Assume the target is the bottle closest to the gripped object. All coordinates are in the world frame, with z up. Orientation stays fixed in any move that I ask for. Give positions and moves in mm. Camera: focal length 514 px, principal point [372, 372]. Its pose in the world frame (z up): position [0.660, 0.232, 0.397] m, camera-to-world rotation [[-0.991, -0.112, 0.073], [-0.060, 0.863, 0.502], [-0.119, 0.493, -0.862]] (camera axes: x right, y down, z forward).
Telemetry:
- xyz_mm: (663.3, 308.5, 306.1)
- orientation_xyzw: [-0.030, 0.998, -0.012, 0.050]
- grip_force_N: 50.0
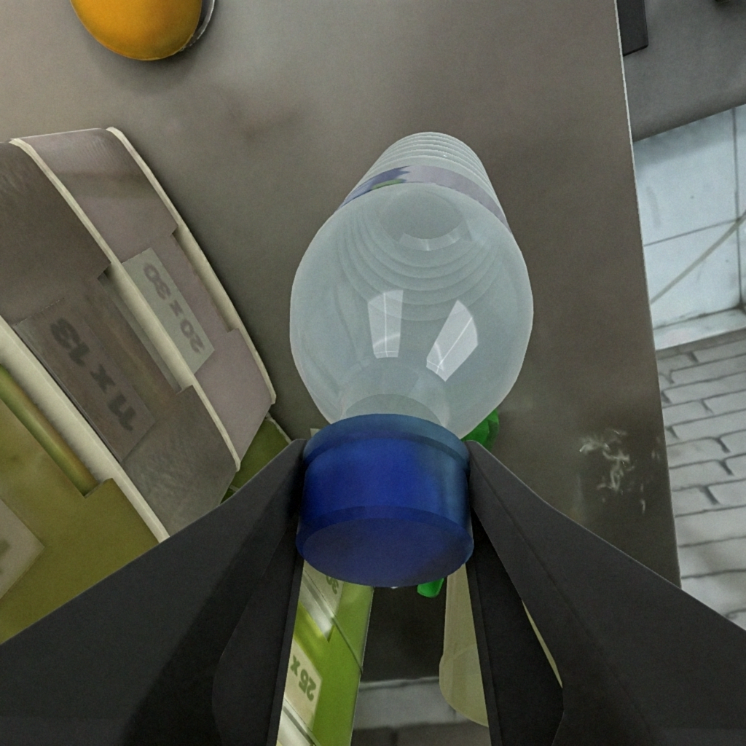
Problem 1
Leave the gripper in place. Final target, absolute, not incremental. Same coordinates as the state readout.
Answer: (663.3, 308.5, 306.1)
